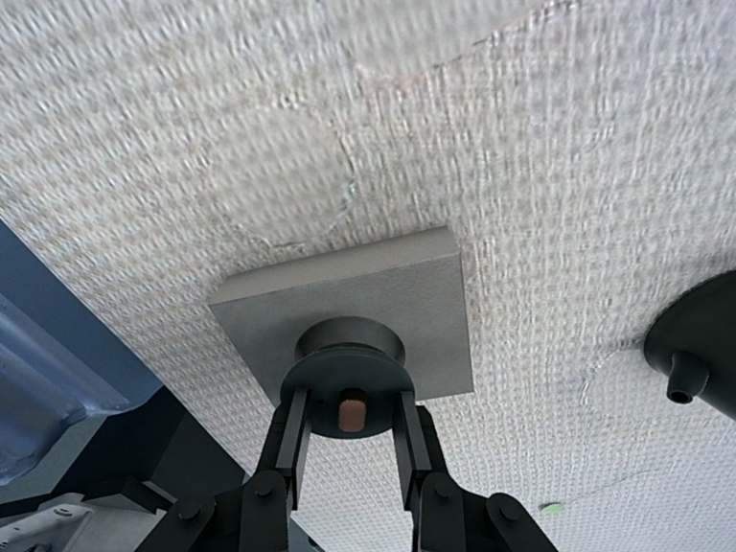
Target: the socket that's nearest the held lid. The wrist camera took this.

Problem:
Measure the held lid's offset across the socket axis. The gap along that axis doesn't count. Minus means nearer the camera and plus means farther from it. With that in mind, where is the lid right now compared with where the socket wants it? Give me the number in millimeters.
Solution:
-12.2 mm
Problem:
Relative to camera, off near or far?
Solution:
Near
